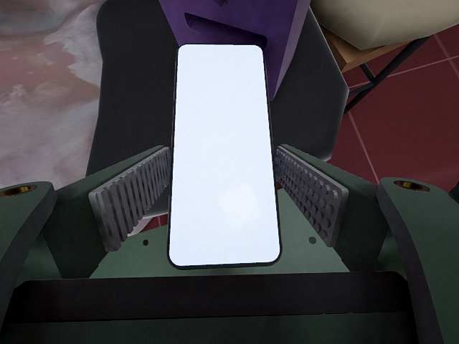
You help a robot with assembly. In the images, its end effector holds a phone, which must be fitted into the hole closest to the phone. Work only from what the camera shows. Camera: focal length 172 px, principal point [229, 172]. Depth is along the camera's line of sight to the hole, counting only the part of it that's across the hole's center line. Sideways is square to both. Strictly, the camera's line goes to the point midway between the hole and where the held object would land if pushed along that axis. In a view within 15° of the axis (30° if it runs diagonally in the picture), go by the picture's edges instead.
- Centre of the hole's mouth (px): [224, 31]
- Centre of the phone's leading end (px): [220, 46]
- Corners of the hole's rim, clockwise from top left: [182, 11], [267, 36], [265, 52], [188, 27]
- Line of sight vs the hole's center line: 50 degrees
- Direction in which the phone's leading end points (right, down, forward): [-0.03, -0.97, 0.22]
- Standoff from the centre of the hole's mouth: 14.9 mm
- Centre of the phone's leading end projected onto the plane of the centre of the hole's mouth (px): [228, 31]
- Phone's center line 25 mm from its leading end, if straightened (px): [207, 72]
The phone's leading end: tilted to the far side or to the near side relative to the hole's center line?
Far side
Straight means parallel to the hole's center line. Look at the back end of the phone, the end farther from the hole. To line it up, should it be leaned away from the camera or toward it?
Away
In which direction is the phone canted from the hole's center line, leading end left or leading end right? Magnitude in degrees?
Left, 21 degrees
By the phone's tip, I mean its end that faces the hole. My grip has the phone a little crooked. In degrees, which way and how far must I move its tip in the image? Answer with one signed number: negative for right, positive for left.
-21°
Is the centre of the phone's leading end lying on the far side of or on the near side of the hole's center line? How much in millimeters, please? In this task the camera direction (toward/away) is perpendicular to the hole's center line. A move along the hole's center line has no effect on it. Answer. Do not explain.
Near side, 2.8 mm
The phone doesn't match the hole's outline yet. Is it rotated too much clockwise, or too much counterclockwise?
It's rotated too much clockwise.
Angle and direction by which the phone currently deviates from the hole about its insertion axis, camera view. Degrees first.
7° clockwise
